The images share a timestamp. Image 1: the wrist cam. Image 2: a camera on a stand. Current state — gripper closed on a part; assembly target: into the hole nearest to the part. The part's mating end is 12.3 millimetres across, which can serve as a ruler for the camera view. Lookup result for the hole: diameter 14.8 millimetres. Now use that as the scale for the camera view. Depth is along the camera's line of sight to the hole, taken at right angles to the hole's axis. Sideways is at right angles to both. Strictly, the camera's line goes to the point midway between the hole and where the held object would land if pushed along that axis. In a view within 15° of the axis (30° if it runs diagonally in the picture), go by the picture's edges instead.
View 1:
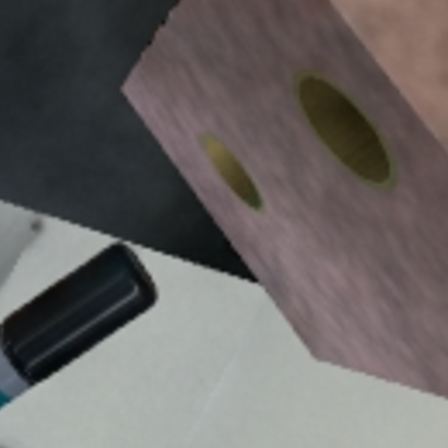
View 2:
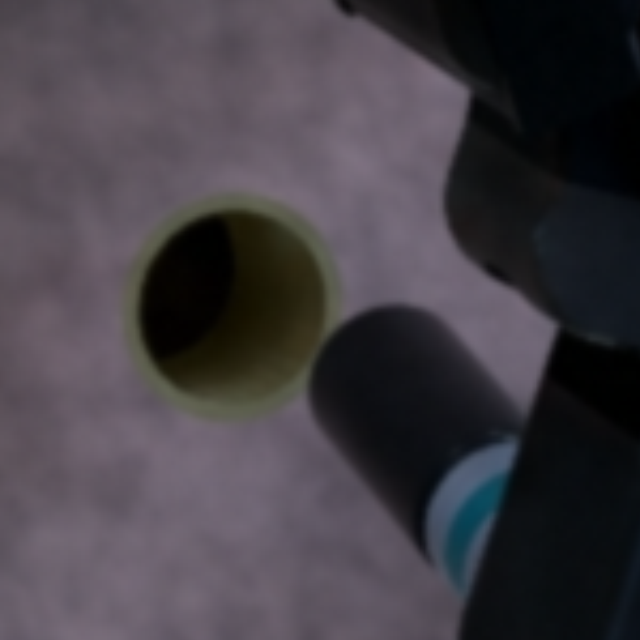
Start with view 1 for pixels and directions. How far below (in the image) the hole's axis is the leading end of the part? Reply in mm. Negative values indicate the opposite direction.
4

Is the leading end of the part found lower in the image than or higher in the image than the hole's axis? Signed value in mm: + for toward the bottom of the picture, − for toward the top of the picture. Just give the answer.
4

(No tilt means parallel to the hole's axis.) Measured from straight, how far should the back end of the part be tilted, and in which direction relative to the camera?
16°, toward the camera

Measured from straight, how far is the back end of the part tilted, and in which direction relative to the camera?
16°, away from the camera

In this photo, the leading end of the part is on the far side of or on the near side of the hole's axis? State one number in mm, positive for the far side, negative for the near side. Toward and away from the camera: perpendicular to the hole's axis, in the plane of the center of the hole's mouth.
3

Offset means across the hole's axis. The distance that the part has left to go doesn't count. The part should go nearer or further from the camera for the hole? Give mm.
Nearer, 3 mm.

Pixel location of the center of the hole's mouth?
[232, 173]

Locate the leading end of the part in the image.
[141, 268]

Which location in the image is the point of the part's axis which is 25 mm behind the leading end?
[21, 350]

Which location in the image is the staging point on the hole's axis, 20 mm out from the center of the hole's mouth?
[139, 242]

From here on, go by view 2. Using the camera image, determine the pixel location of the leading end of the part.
[379, 372]

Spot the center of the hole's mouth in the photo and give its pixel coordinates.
[232, 307]

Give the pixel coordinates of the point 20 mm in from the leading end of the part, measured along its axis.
[474, 484]

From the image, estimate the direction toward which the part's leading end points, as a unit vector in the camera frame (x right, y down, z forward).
[-0.38, -0.43, 0.82]

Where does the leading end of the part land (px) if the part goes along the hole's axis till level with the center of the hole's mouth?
[287, 332]

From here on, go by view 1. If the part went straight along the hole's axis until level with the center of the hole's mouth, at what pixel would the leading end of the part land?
[242, 193]

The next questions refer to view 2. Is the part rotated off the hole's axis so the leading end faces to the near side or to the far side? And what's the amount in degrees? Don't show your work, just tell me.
near side, 9 degrees

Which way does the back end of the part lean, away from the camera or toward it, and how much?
Away from the camera, 9 degrees.
